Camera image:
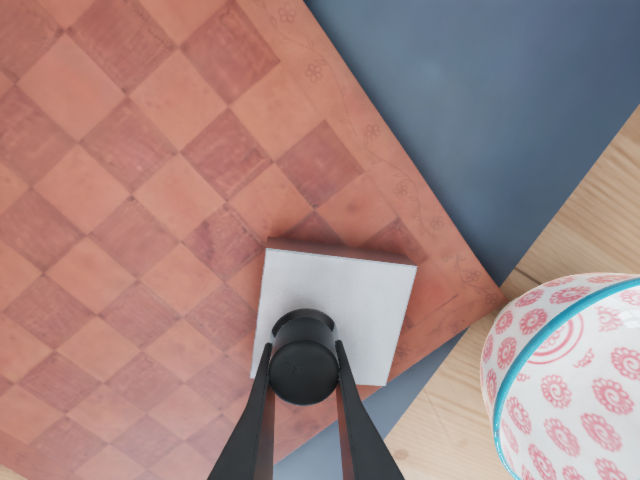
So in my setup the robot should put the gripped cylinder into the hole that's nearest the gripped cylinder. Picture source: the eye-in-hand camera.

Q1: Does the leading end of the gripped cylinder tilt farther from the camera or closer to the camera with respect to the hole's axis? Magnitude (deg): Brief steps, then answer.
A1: If it were straight, the gripped cylinder would be seen about 36° from end-on
It's seen about 29° from end-on
Its back end leans 36 - 29 = 7° closer to the camera, so its leading end points farther from the camera
Answer: farther, 7°
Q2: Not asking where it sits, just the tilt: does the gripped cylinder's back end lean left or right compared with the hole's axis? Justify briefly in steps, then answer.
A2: Leading end at [304, 345]
20 mm back along its center line: [303, 369]
If it were straight, that would be at [308, 374]
The difference has a component of 3.7 px left
At about 2.44 px/mm, that's 3.7 / 2.44 = 1.5 mm
Its back end leans asin(1.5 / 20) = 4° that way, so its leading end points right
Answer: left
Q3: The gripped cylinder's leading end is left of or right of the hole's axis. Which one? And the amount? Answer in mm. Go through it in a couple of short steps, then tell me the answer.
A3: Leading end at [304, 345], hole at [304, 339]
Gap along the axis ≈ 4.5 mm
Pushed straight in, it lands at [304, 339]
Its miss has a component of 0.3 px left
Scale that way ≈ 2.07 px/mm
Offset = 0.3 / 2.07 = 0.1 mm
Answer: left, 0.1 mm
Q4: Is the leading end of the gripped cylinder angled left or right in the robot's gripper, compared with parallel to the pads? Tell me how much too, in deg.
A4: 0°
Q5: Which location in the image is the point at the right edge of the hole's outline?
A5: [338, 334]
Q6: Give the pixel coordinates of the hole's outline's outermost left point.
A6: [270, 343]
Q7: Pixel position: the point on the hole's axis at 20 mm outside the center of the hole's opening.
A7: [307, 366]
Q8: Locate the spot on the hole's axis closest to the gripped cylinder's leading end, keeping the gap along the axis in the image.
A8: [305, 344]
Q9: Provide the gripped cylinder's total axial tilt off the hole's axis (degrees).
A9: 8°
